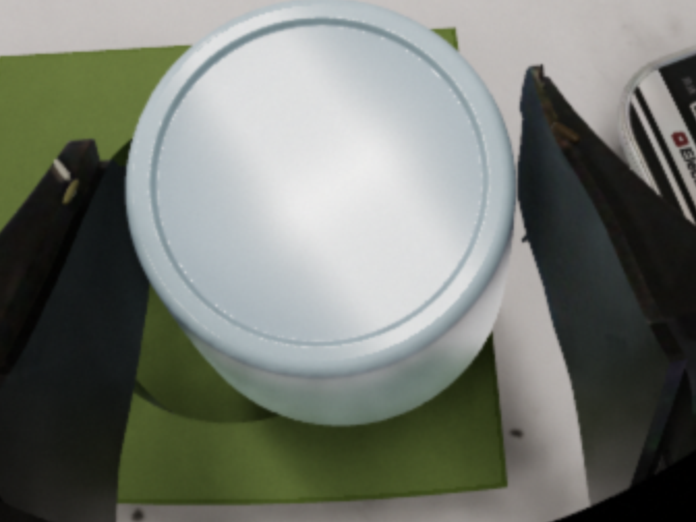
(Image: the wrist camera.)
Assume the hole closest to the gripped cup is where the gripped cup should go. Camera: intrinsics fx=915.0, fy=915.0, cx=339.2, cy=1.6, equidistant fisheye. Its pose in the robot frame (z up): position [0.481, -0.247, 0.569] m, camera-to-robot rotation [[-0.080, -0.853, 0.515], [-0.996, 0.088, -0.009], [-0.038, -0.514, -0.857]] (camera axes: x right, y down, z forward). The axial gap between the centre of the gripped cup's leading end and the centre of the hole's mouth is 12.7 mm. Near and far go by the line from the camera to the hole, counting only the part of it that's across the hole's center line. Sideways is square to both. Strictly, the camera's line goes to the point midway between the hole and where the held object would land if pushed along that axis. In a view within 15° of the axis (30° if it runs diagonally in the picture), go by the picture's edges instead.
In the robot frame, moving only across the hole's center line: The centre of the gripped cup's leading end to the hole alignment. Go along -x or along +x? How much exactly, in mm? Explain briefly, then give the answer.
Move right ≈ -23.8 mm, along [0.28, -0.96, 0.00]
Move to the far side ≈ 13.2 mm, along [0.96, 0.28, 0.00]
x: -23.8 × 0.28 + 13.2 × 0.96 = 6.0 mm
=> +x, 6.0 mm
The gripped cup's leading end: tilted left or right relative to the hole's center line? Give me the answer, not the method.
Right
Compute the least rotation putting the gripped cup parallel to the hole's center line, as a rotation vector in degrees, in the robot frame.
[1, 7, 0]
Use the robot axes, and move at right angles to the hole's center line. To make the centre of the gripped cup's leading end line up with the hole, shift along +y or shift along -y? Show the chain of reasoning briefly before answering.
Move right ≈ -23.8 mm, along [0.28, -0.96, 0.00]
Move to the far side ≈ 13.2 mm, along [0.96, 0.28, 0.00]
y: -23.8 × -0.96 + 13.2 × 0.28 = 26.5 mm
=> +y
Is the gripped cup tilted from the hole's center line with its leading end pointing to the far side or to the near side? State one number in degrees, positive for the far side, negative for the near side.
+7
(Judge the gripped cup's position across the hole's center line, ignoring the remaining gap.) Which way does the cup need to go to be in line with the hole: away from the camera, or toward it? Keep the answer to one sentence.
It needs to go away from the camera.
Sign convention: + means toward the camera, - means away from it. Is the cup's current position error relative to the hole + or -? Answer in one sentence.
The error is +.
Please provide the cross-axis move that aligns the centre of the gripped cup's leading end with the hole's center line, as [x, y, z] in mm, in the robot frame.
[6.0, 26.6, 0.0]
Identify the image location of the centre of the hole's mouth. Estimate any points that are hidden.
[229, 254]
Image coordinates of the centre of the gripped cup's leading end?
[339, 256]
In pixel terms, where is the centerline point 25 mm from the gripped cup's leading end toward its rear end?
[334, 239]
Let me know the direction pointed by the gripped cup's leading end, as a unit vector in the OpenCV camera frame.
[0.04, 0.41, 0.91]
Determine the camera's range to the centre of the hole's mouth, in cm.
22.2 cm
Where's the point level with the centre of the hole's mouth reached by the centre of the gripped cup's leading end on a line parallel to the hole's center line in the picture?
[341, 270]
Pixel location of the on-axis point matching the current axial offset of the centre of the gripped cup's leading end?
[220, 240]
